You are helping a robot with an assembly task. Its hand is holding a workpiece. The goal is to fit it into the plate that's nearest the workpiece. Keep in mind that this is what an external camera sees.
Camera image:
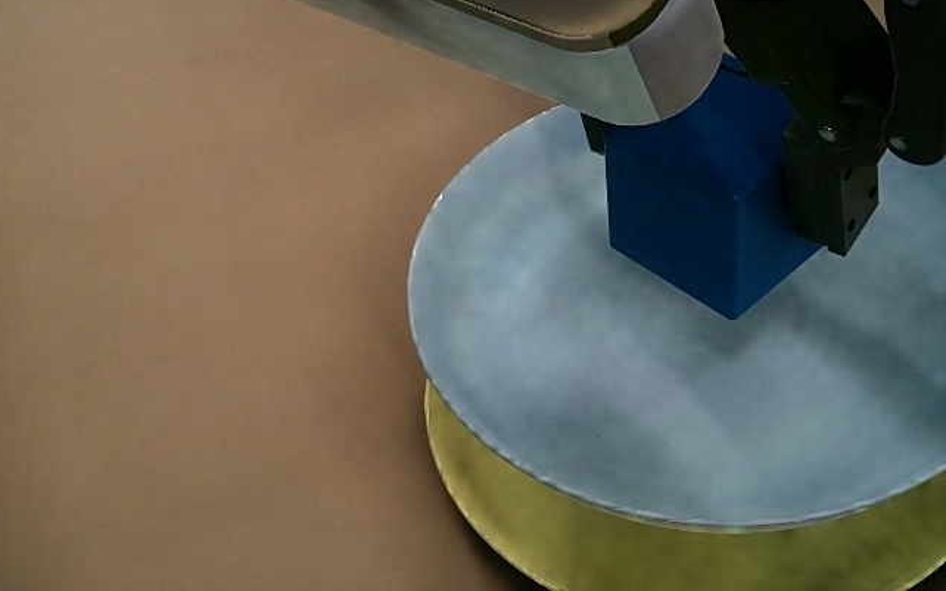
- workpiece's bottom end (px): x=722, y=241
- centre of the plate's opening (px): x=709, y=264
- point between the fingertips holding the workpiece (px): x=730, y=185
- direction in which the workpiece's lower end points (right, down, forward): [0.16, 0.72, 0.68]
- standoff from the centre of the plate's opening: 1 mm
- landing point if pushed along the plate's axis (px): x=722, y=245
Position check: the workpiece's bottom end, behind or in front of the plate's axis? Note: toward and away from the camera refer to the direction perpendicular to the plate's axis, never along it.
behind
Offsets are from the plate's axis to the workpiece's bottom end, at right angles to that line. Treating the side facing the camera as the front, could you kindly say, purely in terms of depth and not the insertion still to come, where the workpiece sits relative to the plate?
Behind it
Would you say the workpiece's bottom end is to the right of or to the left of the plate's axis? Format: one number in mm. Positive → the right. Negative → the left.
4
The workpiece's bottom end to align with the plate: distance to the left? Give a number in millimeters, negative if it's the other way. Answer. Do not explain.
4
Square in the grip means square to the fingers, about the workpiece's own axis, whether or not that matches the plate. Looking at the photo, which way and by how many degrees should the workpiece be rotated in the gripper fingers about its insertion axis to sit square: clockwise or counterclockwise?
counterclockwise, 8°
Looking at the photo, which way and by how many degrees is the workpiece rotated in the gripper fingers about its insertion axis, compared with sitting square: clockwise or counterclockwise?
clockwise, 8°
